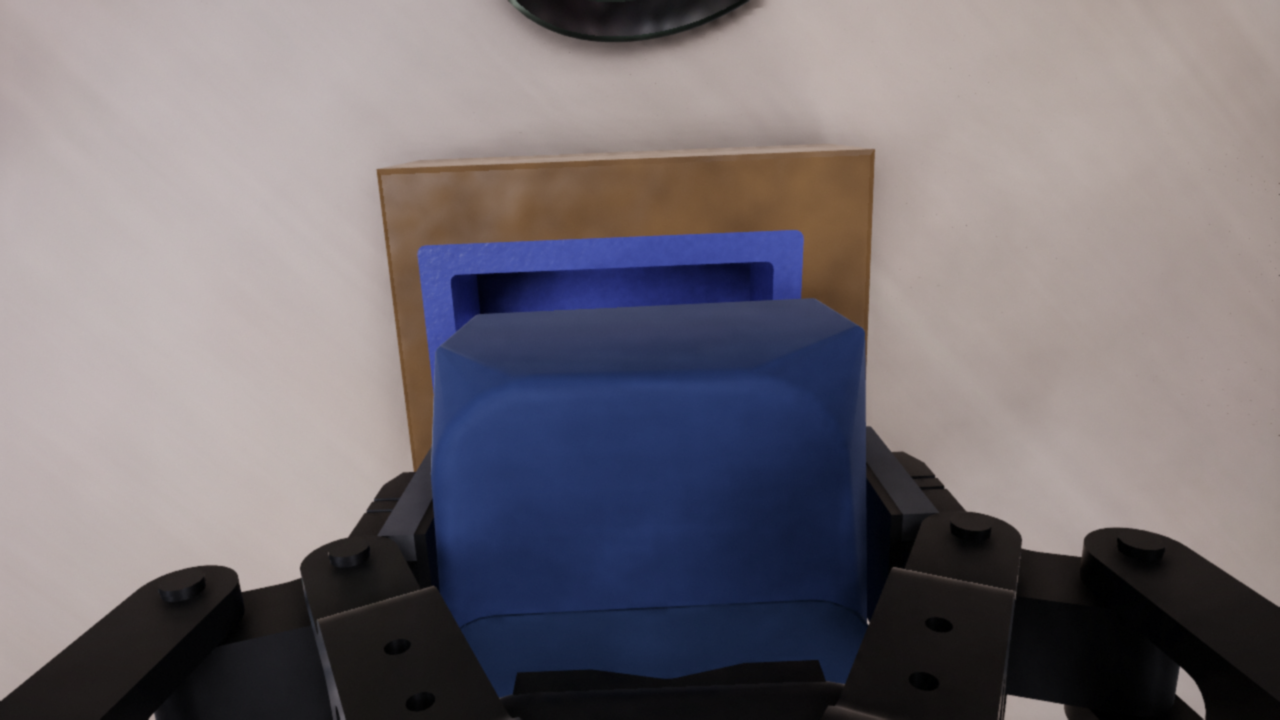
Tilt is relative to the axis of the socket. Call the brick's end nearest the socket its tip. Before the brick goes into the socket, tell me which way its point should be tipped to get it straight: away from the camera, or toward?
Toward
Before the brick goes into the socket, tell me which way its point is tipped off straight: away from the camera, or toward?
Away
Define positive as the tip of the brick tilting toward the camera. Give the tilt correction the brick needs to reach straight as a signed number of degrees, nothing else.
4
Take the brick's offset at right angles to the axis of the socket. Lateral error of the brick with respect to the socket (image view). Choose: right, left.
Right
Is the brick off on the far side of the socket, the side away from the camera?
Yes
